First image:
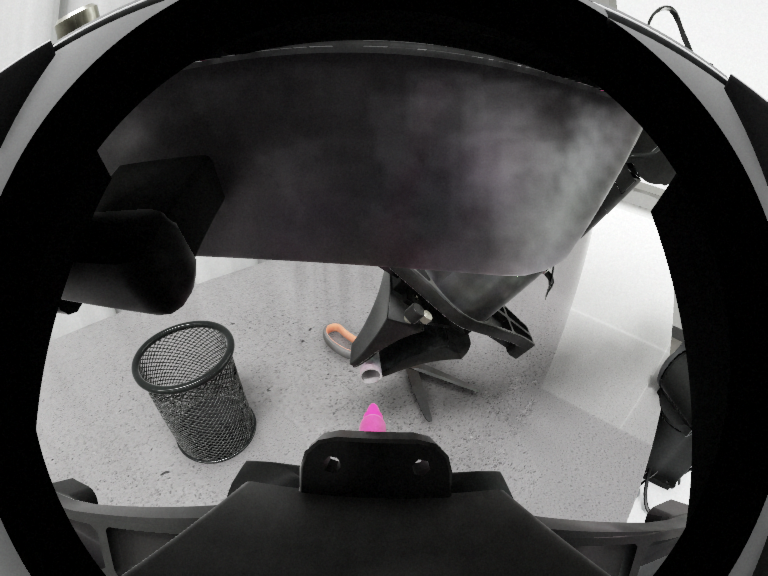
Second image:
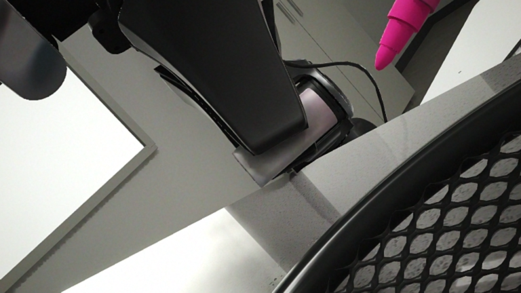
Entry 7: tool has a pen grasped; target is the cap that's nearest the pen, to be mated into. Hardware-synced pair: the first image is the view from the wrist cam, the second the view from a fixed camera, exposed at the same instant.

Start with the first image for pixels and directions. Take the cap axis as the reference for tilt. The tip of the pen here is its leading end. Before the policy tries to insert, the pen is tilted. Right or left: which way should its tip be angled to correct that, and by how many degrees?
Left, 3.8 degrees
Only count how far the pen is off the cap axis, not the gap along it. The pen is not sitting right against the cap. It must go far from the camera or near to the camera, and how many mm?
Near to the camera, by 3 mm.
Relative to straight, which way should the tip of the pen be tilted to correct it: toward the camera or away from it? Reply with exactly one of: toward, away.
toward
